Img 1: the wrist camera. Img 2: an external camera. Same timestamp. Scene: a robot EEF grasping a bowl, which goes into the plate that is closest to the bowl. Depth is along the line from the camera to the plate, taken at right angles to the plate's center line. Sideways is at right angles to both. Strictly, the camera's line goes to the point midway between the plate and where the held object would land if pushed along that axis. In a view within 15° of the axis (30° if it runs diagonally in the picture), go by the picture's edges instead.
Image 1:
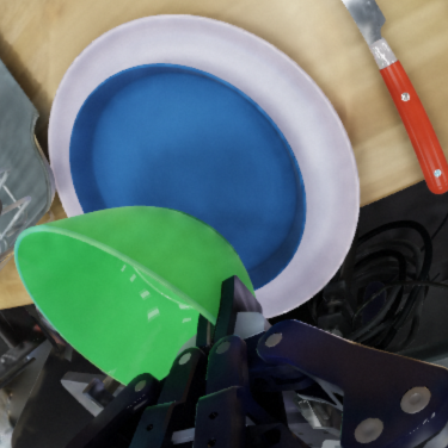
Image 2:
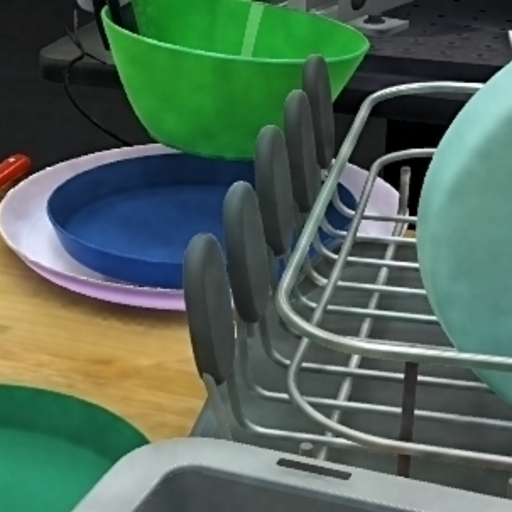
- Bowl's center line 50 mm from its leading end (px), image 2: (229, 57)
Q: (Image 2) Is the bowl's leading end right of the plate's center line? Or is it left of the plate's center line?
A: Right
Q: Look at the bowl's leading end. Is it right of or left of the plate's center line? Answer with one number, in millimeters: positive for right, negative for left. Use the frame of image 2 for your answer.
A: 10
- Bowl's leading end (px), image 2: (218, 138)
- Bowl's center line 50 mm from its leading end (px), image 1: (141, 318)
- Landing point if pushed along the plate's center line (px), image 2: (217, 184)
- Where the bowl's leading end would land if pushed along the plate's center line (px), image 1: (200, 236)
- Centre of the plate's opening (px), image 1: (171, 198)
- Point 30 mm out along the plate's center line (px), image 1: (149, 220)
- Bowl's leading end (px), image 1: (182, 261)
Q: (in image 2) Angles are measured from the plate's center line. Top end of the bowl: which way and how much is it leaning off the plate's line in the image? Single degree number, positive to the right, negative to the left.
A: 7.3°
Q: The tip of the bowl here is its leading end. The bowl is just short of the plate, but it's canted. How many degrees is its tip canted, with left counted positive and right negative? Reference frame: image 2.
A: +7.3°
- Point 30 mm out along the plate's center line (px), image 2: (201, 155)
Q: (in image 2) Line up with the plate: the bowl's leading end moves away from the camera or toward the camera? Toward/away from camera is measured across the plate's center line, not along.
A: Toward
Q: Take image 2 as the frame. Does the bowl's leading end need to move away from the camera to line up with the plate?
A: No
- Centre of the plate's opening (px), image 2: (201, 203)
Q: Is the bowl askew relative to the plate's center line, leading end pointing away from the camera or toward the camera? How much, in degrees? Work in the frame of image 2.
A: Toward, 1.9 degrees
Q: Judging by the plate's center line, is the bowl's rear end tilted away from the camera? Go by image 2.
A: Yes
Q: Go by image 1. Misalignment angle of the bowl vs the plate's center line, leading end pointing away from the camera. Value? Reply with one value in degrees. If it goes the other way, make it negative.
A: -7.3
